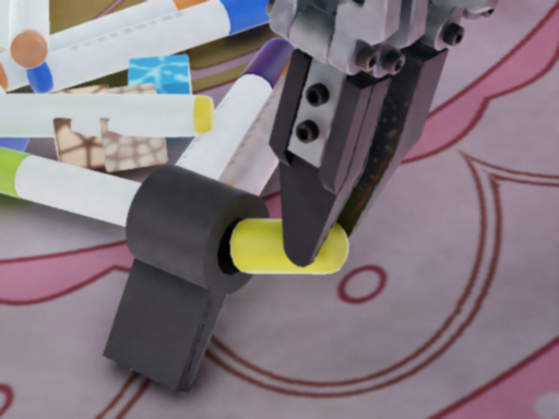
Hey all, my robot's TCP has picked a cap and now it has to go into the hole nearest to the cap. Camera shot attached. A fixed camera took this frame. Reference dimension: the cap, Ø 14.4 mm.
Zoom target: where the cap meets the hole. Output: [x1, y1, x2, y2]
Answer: [130, 130, 330, 330]
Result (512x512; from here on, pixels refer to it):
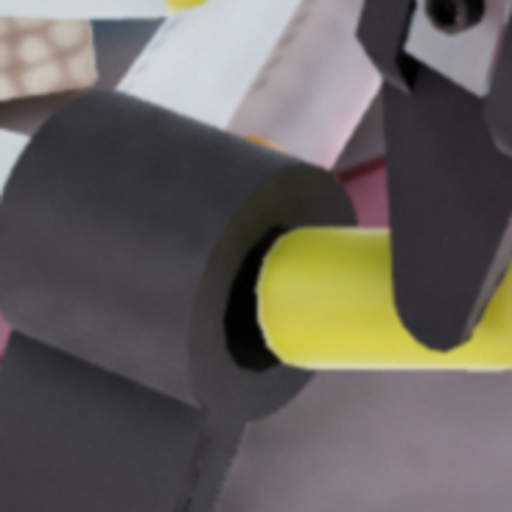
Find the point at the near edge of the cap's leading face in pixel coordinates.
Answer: (256,283)
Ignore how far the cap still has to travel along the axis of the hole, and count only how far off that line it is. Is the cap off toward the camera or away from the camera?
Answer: toward the camera
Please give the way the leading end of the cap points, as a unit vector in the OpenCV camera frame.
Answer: [-0.79, 0.01, 0.62]
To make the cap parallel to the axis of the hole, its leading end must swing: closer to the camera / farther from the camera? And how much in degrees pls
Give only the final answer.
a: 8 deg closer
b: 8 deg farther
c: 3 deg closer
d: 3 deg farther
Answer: a
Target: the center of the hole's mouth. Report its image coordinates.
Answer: (275,295)
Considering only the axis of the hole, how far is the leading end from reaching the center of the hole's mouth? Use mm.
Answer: 6 mm
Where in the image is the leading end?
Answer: (300,298)
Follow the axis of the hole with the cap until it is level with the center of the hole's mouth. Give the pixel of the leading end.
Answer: (256,280)
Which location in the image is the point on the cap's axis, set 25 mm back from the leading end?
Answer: (496,300)
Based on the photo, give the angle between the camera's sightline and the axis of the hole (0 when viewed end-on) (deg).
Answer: 56 deg
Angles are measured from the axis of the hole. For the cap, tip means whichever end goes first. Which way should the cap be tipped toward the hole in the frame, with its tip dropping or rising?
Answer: rising
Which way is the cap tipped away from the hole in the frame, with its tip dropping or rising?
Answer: dropping
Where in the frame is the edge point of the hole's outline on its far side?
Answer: (317,312)
